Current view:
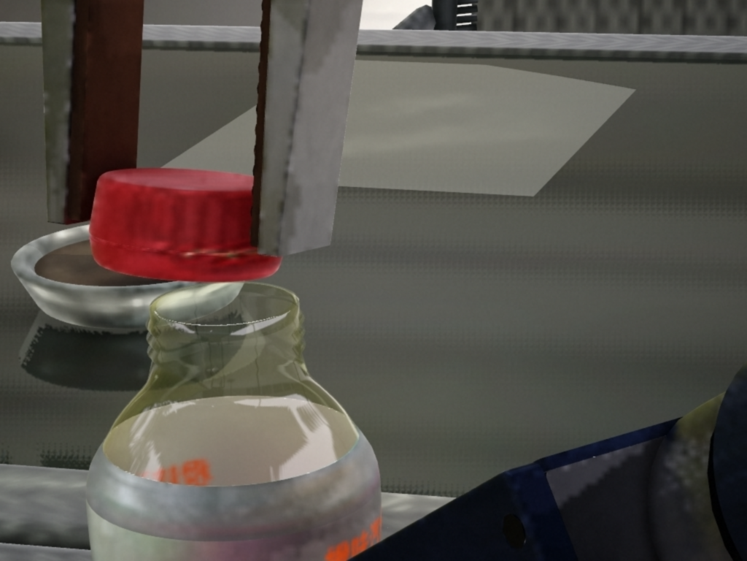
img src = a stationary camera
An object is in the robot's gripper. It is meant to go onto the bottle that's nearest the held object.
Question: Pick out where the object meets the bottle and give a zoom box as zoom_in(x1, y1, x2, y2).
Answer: zoom_in(0, 0, 400, 400)
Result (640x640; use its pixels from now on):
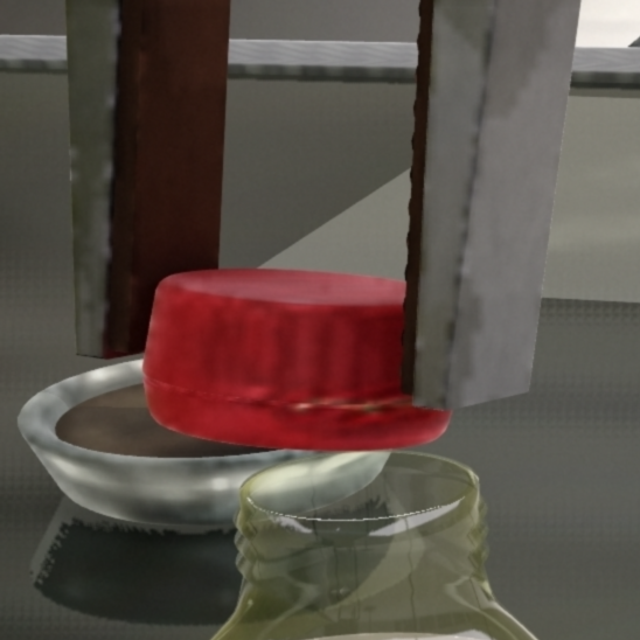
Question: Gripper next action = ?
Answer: Swing the object's top 6° left and 8° closer to the camera, pivoting on its bottom. Move the object 7 mm right and 8 mm closer to the camera. Then push it straight on.
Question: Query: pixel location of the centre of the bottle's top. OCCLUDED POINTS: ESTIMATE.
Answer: (359, 484)
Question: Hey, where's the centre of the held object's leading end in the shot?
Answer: (297, 427)
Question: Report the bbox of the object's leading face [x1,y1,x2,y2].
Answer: [147, 403, 446, 453]
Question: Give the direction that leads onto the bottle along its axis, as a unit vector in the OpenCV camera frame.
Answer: [0.03, 0.96, 0.29]
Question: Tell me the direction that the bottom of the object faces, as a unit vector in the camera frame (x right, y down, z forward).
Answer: [-0.07, 0.99, 0.16]
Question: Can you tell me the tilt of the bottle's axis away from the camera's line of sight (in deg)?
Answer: 73°
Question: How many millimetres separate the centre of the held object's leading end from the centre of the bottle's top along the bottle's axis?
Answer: 5 mm
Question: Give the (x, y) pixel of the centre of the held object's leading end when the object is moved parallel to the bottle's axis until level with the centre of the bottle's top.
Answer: (300, 467)
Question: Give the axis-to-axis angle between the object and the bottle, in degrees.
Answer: 10°
